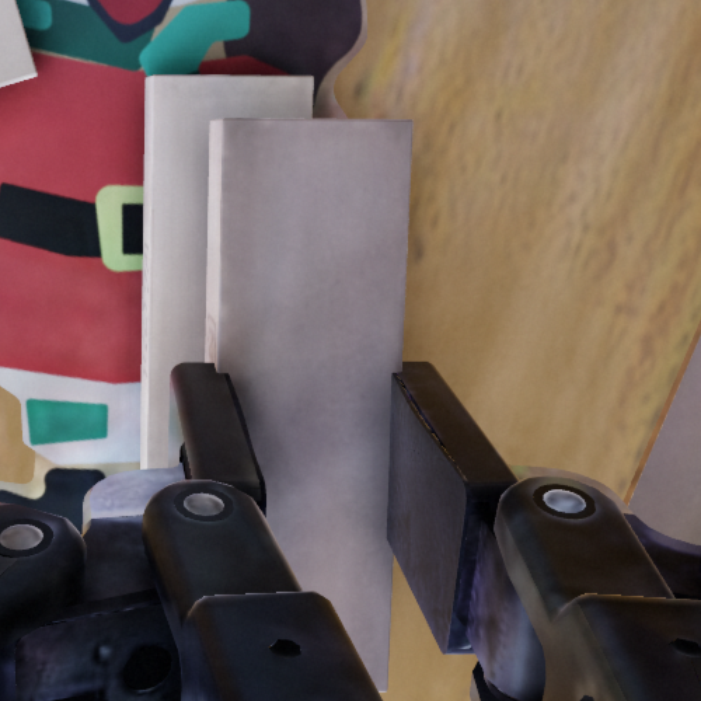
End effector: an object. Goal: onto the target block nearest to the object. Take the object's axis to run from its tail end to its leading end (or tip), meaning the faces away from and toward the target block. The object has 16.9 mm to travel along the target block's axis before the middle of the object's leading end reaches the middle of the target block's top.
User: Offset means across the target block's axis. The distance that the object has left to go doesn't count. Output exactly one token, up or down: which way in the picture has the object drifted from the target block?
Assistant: down
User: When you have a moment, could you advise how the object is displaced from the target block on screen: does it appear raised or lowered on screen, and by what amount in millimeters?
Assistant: Lowered, 6.7 mm
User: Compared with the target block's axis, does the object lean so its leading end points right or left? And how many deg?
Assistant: Right, 1 degree
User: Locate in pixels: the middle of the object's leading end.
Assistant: (289, 393)
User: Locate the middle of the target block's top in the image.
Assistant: (227, 326)
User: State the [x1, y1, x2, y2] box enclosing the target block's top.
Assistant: [143, 72, 317, 562]
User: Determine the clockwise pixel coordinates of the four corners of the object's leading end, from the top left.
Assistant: (209, 119), (385, 120), (363, 649), (199, 649)
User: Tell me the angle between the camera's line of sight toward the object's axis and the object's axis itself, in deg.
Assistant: 16 degrees
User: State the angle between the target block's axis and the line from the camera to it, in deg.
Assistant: 13 degrees
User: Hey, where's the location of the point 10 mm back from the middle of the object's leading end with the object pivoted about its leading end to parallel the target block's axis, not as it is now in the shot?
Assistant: (303, 410)
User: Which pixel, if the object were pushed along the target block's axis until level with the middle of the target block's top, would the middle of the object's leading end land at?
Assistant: (268, 368)
